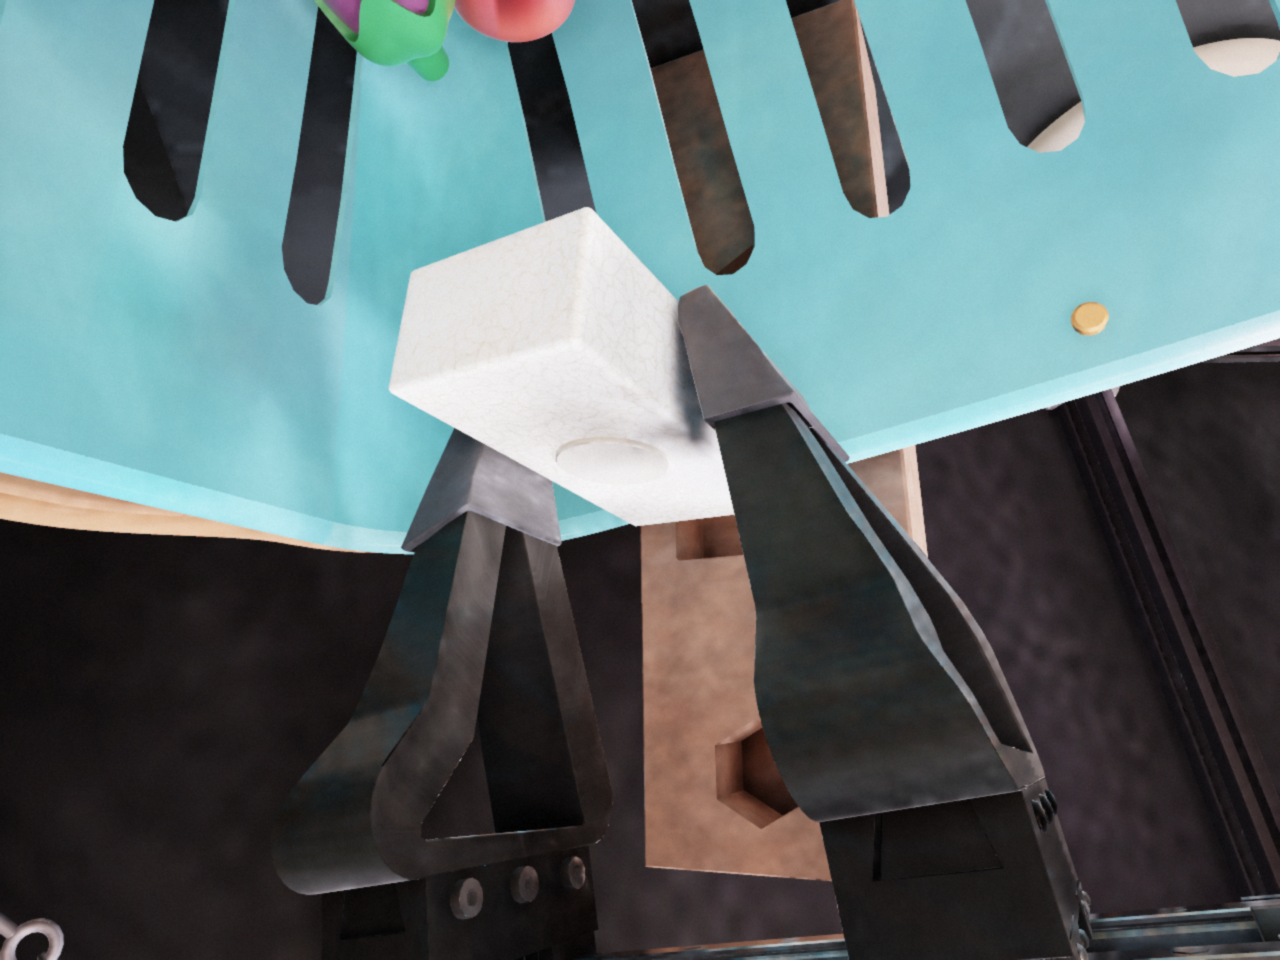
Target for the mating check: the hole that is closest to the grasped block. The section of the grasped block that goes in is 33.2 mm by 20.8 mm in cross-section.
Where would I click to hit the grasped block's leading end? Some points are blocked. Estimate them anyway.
(706, 471)

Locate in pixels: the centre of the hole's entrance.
(744, 507)

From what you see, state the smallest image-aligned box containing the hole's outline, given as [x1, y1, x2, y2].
[674, 452, 823, 560]

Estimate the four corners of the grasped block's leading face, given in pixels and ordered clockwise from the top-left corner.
(640, 437), (783, 411), (783, 510), (634, 527)

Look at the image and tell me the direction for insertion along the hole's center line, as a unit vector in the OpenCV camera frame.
[0.41, 0.24, 0.88]

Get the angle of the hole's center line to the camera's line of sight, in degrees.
21

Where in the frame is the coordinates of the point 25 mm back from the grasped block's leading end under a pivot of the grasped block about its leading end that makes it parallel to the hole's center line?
(658, 435)

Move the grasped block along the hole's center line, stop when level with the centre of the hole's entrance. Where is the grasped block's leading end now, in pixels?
(737, 493)

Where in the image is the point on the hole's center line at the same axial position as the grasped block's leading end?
(715, 486)

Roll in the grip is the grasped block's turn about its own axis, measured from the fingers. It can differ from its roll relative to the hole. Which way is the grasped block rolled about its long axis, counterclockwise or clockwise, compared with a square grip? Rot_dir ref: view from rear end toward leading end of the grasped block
clockwise

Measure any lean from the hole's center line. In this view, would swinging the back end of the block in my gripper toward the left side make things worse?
Yes

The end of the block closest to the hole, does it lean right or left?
It leans right.

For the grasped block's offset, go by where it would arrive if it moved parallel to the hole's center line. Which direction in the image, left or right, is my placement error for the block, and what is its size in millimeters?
Left, 2 mm

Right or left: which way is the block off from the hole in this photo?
It's off to the left.

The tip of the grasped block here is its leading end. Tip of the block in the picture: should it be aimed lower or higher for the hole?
higher

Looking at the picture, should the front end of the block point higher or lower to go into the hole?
higher

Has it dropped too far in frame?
No

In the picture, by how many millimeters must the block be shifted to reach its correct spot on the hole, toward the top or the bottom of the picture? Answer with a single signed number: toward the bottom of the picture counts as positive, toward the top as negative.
+3 mm

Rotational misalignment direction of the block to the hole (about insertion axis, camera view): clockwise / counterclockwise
clockwise
